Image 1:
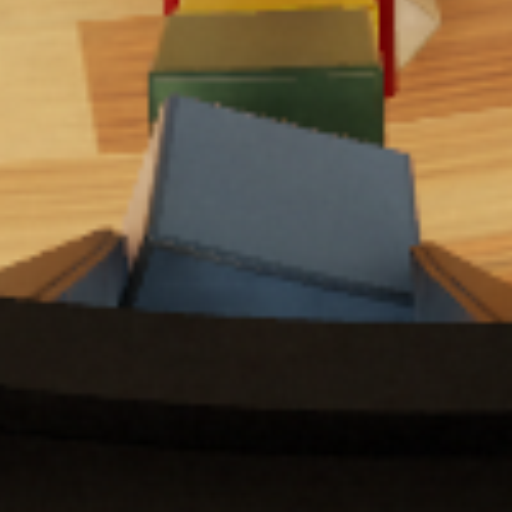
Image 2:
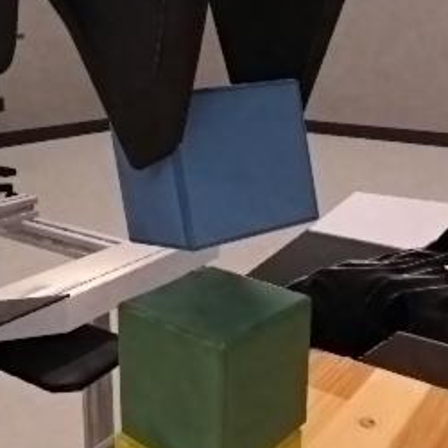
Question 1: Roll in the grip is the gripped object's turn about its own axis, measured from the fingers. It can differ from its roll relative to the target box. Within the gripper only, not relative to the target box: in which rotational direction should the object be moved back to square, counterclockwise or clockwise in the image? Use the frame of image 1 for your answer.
Counterclockwise
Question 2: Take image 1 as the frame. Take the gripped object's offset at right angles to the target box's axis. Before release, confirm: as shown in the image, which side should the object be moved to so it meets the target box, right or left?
Right
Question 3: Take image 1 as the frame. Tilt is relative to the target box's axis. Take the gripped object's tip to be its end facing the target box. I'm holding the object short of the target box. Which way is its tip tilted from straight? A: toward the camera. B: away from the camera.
A
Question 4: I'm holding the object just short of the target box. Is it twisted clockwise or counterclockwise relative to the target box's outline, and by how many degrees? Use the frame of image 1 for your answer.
Clockwise, 19.2 degrees.
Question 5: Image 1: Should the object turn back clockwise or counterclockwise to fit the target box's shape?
counterclockwise
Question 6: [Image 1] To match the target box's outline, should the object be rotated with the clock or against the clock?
against
